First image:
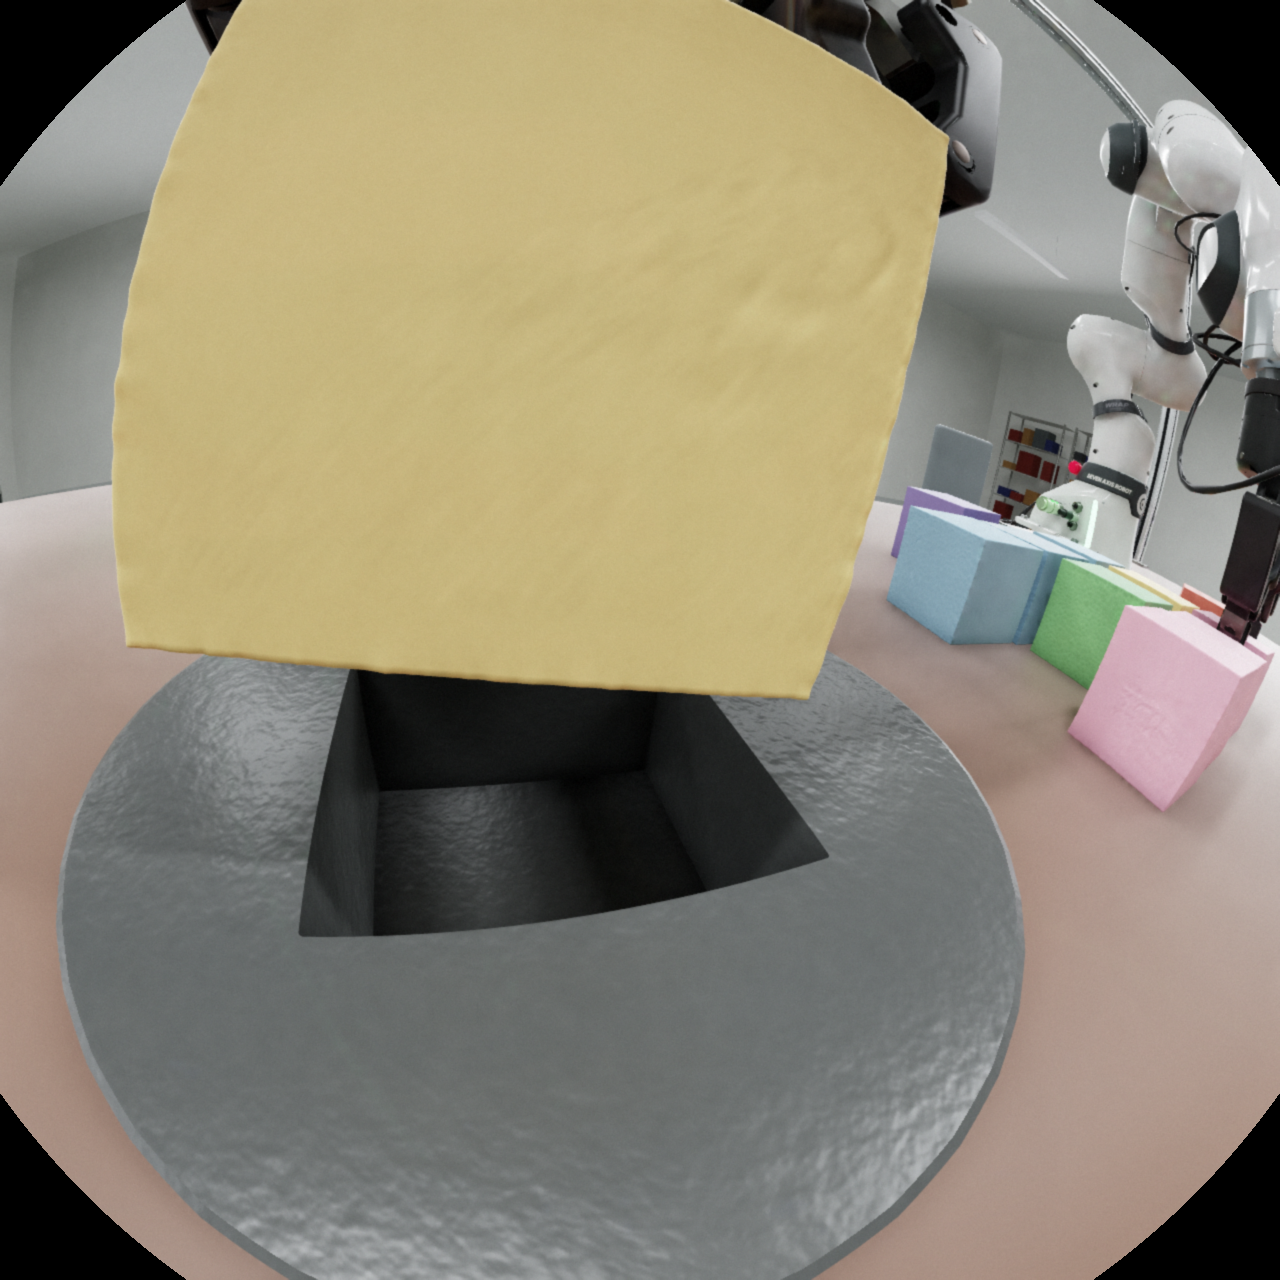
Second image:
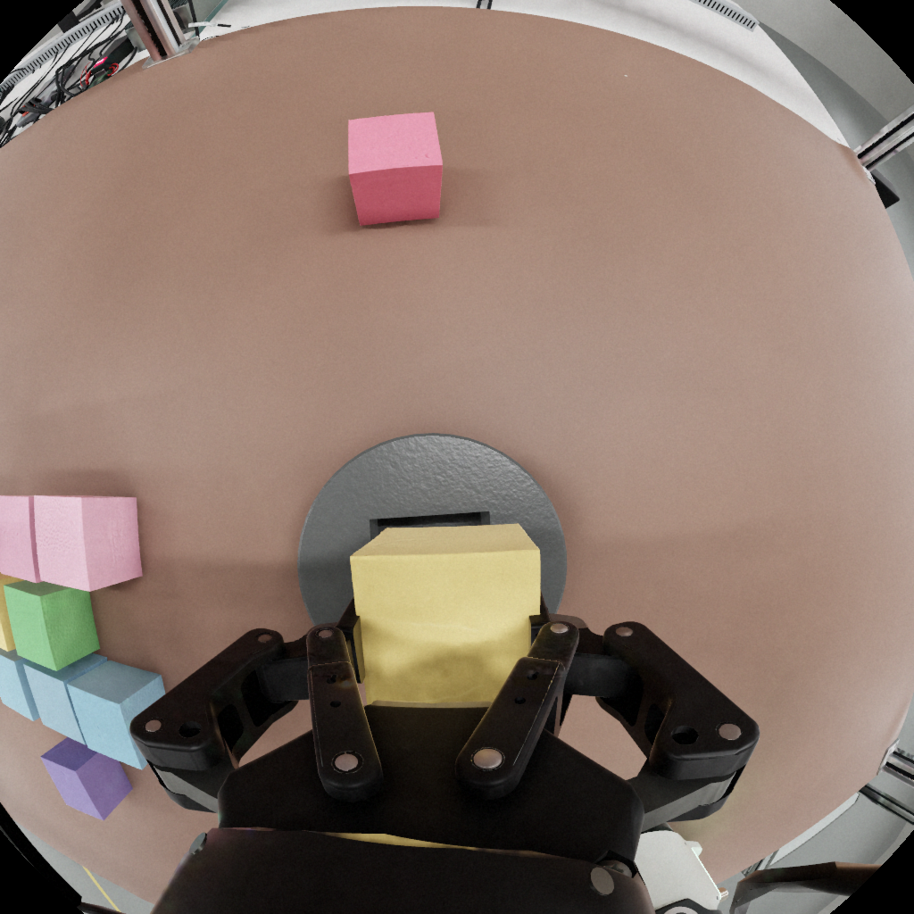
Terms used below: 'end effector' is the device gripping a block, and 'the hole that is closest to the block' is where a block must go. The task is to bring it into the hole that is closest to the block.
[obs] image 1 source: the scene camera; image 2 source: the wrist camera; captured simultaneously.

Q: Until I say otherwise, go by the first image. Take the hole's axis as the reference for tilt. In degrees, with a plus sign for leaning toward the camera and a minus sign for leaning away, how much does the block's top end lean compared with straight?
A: -3°
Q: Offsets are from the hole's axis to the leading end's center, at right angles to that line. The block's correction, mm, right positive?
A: 9.5 mm
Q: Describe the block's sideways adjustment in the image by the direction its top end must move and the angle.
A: Left, 7°
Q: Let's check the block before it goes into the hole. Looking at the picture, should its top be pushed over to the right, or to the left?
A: Left
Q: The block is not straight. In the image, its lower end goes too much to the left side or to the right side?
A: left
